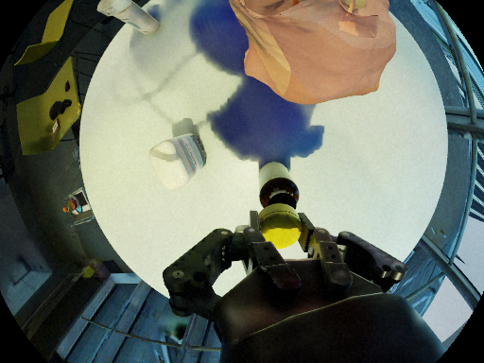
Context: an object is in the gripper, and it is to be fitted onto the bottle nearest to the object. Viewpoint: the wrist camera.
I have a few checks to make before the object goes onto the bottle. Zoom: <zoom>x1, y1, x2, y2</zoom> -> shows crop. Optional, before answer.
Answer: <zoom>220, 150, 320, 250</zoom>
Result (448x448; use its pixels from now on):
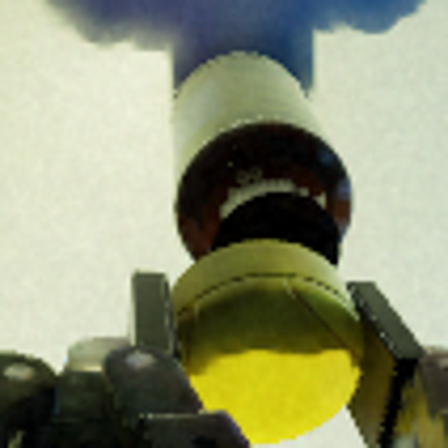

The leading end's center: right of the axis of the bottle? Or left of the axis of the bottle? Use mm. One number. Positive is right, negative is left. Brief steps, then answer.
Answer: Leading end at (255, 321), bottle at (276, 253)
Gap along the axis ≈ 33.7 mm
Pushed straight on, it lands at (241, 246)
Its miss has a component of 32.7 px left
Scale that way ≈ 4.13 px/mm
Offset = 32.7 / 4.13 = 7.9 mm
Final answer: -7.9

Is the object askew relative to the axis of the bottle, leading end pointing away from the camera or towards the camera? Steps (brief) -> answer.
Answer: Leading end at (255, 321)
10 mm back along its center line: (261, 353)
If it were straight, that would be at (260, 348)
The difference has a component of 5.0 px away from the camera
At about 4.22 px/mm, that's 5.0 / 4.22 = 1.2 mm
Its back end leans asin(1.2 / 10) = 7° that way, so its leading end points towards the camera
Final answer: Towards

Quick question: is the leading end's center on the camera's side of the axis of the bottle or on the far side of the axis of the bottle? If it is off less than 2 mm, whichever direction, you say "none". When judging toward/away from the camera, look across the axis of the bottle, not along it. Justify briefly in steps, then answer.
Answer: Leading end at (255, 321), bottle at (276, 253)
Gap along the axis ≈ 33.7 mm
Pushed straight on, it lands at (241, 246)
Its miss has a component of 14.5 px towards the camera
Scale that way ≈ 3.67 px/mm
Offset = 14.5 / 3.67 = 4.0 mm
Final answer: Camera's side
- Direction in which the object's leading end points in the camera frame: [0.05, -0.44, 0.90]
